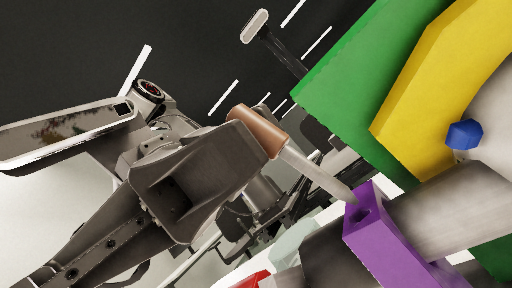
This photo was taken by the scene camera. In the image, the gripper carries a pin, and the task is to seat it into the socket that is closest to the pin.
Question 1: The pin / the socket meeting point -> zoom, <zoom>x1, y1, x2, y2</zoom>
<zoom>300, 130, 410, 240</zoom>
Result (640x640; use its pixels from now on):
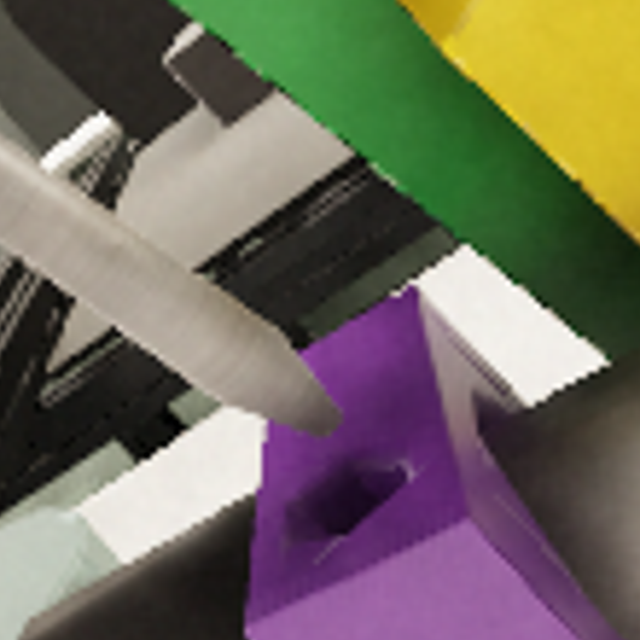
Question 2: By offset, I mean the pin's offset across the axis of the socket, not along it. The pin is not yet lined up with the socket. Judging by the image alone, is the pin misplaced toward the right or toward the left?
Toward the right
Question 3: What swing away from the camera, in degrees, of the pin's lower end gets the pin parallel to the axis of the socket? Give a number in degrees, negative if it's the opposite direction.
0
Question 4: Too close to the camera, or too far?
Too far.
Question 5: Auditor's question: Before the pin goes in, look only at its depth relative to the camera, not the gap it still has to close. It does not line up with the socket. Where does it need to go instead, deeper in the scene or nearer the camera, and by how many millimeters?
Nearer the camera, 2.6 mm
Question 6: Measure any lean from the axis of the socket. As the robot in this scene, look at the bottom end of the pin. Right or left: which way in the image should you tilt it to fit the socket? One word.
left
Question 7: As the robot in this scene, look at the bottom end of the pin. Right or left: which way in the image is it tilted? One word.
right
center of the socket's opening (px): x=344, y=491
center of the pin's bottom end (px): x=334, y=427
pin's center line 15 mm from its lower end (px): x=130, y=281
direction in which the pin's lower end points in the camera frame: [0.79, 0.58, -0.22]
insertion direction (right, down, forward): [0.63, 0.76, -0.18]
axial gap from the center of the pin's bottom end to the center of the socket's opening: 2.4 mm
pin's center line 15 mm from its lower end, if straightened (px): x=169, y=242
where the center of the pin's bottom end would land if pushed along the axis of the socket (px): x=361, y=457
